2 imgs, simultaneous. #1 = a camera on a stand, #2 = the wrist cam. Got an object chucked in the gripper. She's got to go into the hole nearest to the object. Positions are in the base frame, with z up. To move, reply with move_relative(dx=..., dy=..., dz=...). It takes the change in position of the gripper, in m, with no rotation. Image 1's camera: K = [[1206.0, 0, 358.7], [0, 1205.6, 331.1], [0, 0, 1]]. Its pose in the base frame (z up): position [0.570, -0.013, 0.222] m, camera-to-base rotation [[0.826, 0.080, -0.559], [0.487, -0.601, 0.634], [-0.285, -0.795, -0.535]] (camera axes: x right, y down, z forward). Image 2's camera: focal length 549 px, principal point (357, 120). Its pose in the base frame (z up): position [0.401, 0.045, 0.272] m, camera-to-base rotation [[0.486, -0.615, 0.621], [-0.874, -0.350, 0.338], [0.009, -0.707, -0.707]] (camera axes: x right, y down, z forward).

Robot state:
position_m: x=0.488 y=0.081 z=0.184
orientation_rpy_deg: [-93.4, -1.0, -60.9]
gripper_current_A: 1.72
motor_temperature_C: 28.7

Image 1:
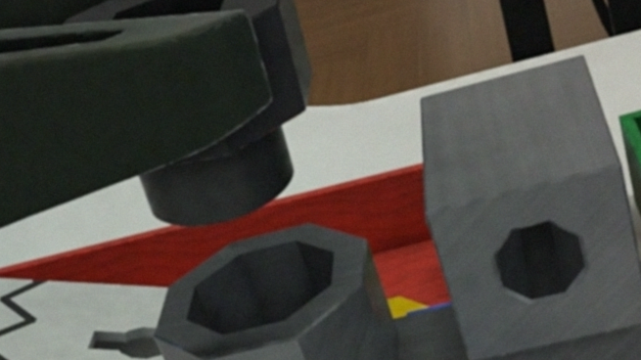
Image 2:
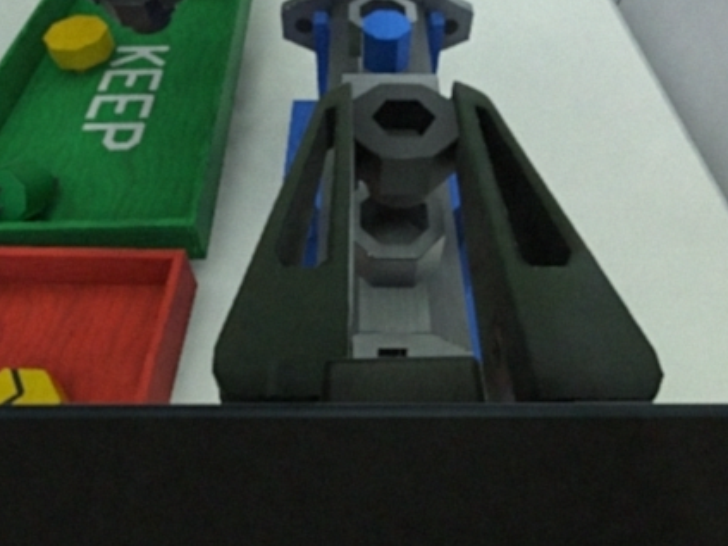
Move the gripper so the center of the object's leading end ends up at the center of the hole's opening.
move_relative(dx=0.000, dy=0.000, dz=-0.014)
